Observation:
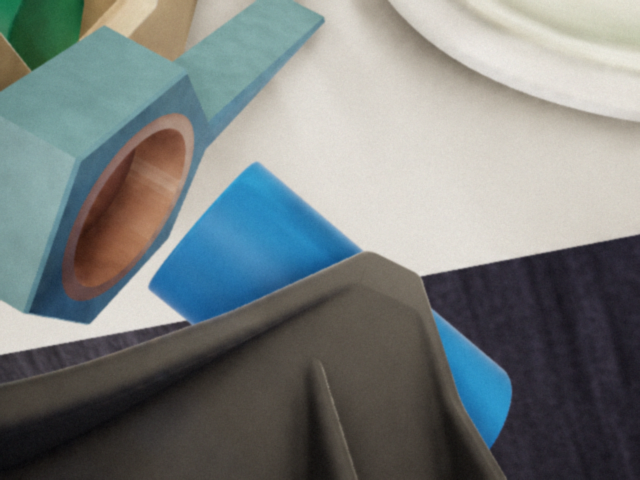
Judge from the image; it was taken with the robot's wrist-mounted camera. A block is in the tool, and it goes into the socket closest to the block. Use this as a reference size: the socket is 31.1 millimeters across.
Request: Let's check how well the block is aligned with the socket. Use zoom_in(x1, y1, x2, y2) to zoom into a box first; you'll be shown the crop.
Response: zoom_in(0, 0, 330, 330)
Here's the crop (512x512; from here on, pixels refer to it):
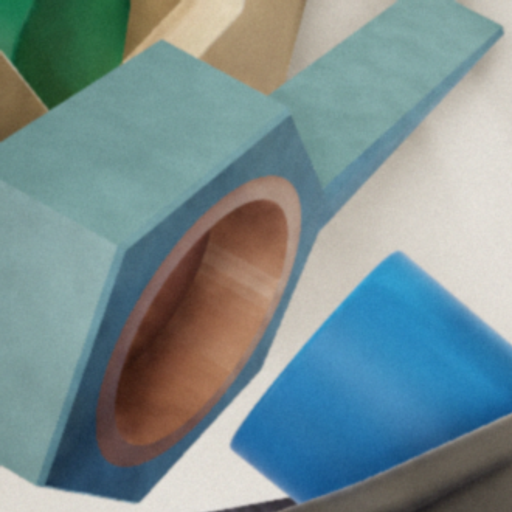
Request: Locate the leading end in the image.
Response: [314, 346]
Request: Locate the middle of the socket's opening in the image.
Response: [209, 324]
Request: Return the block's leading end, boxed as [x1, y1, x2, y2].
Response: [226, 248, 398, 446]
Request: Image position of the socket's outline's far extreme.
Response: [249, 344]
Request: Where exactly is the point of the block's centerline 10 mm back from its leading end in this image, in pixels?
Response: [382, 402]
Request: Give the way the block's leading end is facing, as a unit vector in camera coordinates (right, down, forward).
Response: [-0.76, -0.64, -0.09]
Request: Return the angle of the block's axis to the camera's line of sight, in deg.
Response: 86
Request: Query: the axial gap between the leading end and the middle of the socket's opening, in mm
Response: 11
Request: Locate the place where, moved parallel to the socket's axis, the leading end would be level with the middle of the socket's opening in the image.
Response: [232, 299]
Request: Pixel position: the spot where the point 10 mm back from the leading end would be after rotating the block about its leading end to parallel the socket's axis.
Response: [390, 389]
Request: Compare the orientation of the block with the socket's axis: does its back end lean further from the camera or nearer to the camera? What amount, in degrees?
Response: 12° further
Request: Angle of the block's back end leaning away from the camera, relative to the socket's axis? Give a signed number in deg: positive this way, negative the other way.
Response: 12
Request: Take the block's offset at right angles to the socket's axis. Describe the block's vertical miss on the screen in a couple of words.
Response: Too far up
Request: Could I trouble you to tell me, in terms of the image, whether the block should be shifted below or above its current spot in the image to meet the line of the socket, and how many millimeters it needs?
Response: Below, 4 mm
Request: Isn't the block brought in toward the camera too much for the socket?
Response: No
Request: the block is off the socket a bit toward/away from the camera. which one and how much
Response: away, 2 mm
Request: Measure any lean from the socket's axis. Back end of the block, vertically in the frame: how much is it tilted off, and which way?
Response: 10°, down
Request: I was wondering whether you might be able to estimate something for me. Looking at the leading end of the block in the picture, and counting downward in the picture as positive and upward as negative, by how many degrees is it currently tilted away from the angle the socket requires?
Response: -10°
